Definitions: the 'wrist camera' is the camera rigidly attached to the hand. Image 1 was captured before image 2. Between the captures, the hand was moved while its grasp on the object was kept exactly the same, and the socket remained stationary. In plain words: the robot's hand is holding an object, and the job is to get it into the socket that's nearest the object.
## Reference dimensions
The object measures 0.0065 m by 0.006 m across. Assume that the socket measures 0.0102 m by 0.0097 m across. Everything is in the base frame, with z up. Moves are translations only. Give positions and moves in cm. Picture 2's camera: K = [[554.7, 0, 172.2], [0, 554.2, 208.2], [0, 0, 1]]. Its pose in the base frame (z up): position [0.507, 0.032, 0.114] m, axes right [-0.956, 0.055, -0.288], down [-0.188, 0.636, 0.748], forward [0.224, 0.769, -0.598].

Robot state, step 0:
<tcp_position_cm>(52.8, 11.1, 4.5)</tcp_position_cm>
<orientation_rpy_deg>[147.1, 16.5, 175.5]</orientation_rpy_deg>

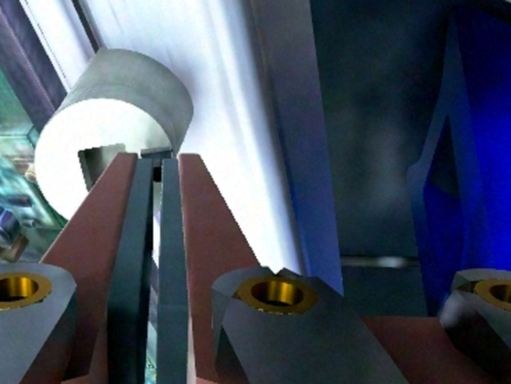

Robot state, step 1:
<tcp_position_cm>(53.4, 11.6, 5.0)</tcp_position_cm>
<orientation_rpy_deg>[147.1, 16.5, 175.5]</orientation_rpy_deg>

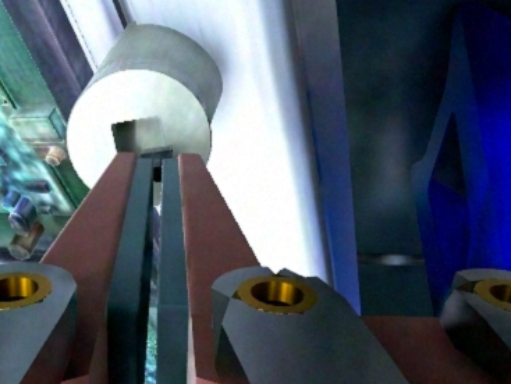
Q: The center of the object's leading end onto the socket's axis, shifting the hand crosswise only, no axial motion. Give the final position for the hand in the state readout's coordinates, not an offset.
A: (53.8, 11.3, 5.0)
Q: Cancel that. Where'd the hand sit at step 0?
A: (52.8, 11.1, 4.5)
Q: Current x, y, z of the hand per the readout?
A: (53.4, 11.6, 5.0)
